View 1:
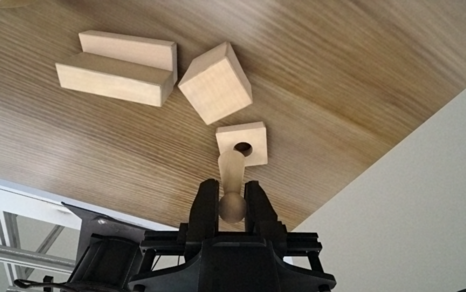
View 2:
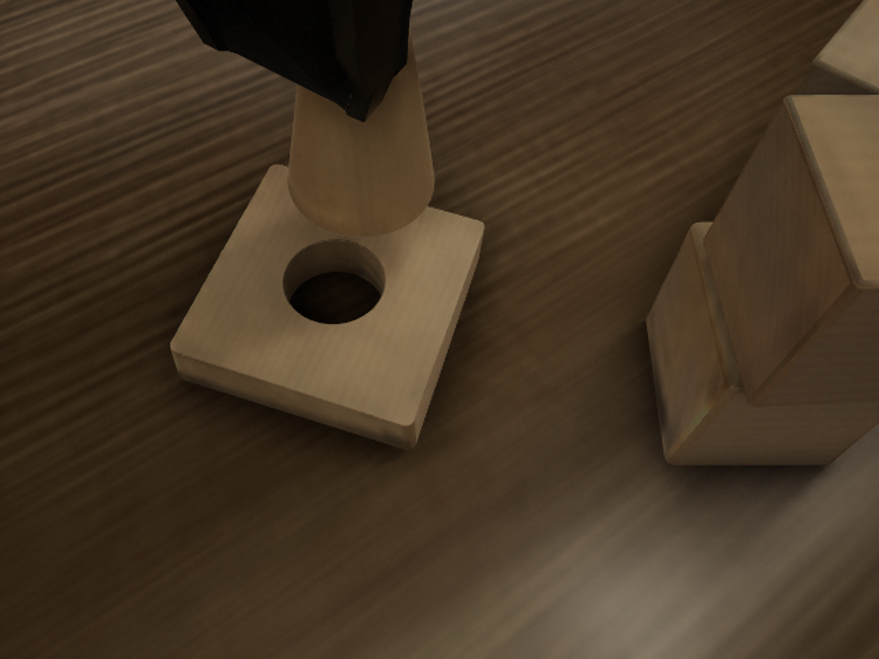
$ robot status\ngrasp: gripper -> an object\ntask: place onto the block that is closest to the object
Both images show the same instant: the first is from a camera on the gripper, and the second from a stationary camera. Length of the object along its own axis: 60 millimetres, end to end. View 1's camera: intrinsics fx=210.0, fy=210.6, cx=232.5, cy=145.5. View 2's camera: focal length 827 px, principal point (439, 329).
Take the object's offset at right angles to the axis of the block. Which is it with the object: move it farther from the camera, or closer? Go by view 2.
Move it closer to the camera, 9.1 mm.
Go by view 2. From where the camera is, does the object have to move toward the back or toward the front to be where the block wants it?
front
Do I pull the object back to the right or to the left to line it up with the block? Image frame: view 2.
left
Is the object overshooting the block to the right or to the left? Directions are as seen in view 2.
right
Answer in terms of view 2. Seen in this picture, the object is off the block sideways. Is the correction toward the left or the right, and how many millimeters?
Toward the left, 5.3 mm
